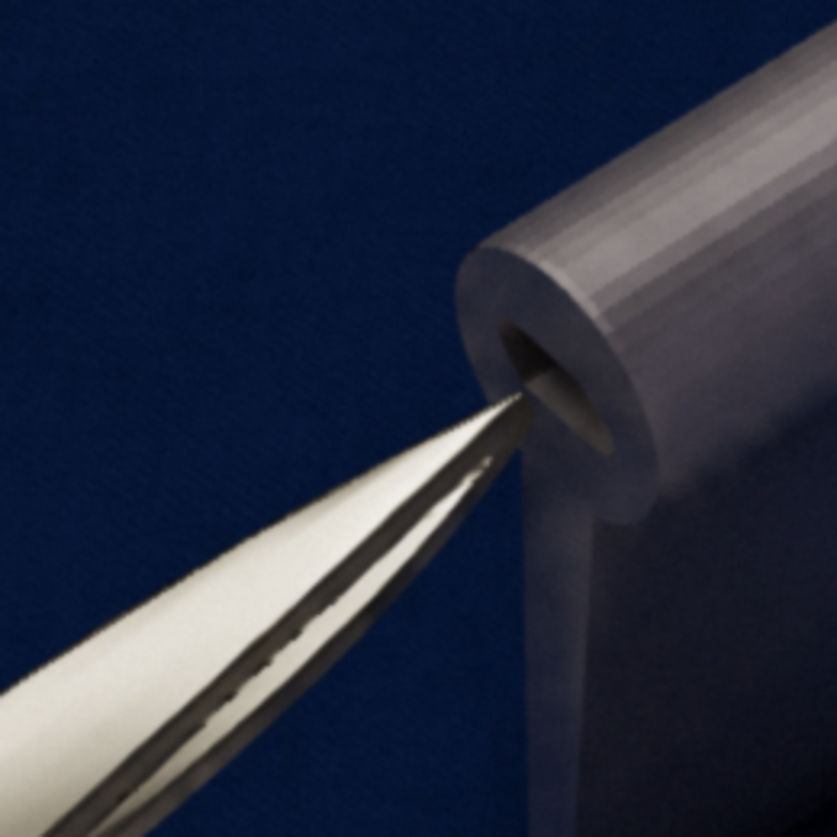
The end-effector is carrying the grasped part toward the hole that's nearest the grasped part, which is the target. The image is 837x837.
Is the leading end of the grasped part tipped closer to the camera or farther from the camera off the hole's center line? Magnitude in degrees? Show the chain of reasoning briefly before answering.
If it were straight, the grasped part would be seen about 65° from end-on
It's seen about 72° from end-on
Its rear end leans 72 - 65 = 7° farther from the camera, so its leading end points closer to the camera
=> 7° closer

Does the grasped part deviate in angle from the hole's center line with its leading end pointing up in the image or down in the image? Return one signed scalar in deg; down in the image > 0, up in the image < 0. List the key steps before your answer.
Leading end at (531, 403)
30 mm back along its center line: (109, 732)
If it were straight, that would be at (95, 682)
The difference has a component of 50.2 px down in the image
At about 18.86 px/mm, that's 50.2 / 18.86 = 2.7 mm
Its rear end leans asin(2.7 / 30) = 5° that way, so its leading end points up in the image
=> -5
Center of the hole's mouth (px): (555, 387)
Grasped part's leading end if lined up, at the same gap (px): (531, 402)
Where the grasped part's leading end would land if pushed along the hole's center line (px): (556, 387)
